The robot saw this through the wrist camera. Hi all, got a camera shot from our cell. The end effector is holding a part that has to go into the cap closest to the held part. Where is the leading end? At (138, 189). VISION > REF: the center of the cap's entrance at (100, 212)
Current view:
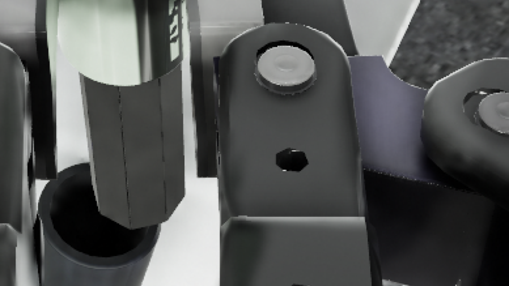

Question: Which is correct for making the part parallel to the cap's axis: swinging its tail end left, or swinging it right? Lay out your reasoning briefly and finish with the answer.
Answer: Leading end at (138, 189)
30 mm back along its center line: (129, 64)
If it were straight, that would be at (175, 64)
The difference has a component of 44.8 px left
At about 7.64 px/mm, that's 44.8 / 7.64 = 5.9 mm
Its tail end leans asin(5.9 / 30) = 11° that way, so its leading end points right
=> right
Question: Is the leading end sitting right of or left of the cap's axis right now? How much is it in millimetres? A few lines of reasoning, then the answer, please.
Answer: Leading end at (138, 189), cap at (100, 212)
Gap along the axis ≈ 6.5 mm
Pushed straight in, it lands at (131, 213)
Its miss has a component of 30.1 px right
Scale that way ≈ 6.67 px/mm
Offset = 30.1 / 6.67 = 4.5 mm
=> 4.5 mm right
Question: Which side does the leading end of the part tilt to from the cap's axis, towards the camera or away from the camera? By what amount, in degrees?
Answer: 3° away
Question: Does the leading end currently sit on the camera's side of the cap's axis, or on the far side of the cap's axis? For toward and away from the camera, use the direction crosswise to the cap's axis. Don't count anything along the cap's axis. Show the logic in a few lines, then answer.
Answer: Leading end at (138, 189), cap at (100, 212)
Gap along the axis ≈ 6.5 mm
Pushed straight in, it lands at (131, 213)
Its miss has a component of 8.6 px away from the camera
Scale that way ≈ 5.6 px/mm
Offset = 8.6 / 5.6 = 1.5 mm
=> far side
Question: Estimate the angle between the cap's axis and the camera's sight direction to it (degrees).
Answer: 33
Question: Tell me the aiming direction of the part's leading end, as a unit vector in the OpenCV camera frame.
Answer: [0.07, 0.64, 0.77]
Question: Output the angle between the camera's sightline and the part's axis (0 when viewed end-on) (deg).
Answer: 33
